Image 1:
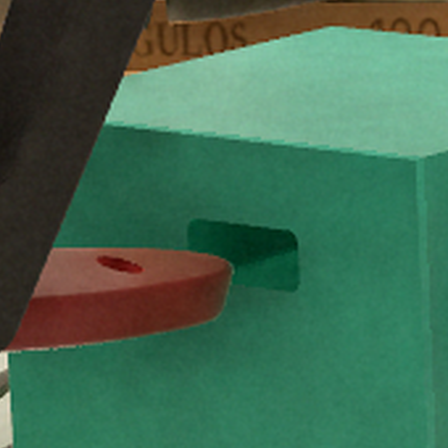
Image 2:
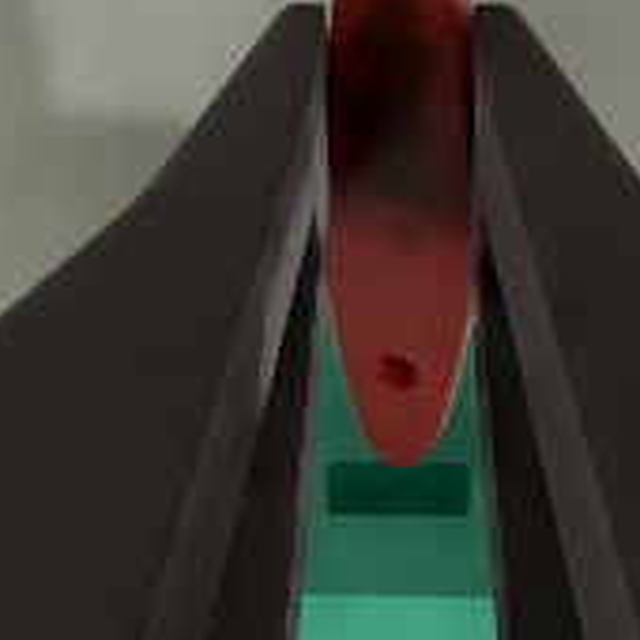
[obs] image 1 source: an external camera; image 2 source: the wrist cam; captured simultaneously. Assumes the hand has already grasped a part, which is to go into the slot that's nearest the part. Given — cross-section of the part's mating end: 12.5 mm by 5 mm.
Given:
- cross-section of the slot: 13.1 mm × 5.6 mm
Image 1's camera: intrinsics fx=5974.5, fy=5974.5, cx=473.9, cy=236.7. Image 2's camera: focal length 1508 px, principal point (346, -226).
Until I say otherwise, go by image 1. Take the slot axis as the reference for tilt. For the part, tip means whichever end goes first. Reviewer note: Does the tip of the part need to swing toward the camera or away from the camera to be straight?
The tip needs to swing 3° toward the camera.
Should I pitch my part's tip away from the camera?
No.
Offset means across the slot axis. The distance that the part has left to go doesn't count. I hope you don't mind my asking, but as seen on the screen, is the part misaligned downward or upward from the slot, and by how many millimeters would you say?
Downward, 2.0 mm
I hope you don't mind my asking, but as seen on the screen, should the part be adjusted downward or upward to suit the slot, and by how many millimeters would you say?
Upward, 2.0 mm
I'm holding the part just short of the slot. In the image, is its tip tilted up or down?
Down
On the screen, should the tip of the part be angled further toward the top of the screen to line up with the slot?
Yes
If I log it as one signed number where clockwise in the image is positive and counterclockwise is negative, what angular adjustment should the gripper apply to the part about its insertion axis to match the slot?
-14°
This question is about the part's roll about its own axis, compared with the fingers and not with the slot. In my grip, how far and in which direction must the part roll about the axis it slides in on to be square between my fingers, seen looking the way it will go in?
14° counterclockwise
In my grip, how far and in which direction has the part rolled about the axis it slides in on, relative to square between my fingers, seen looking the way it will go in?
14° clockwise
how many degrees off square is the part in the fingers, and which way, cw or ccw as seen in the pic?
14° cw
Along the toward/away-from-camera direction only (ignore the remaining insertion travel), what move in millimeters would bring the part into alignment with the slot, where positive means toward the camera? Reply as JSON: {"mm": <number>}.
{"mm": 1.1}
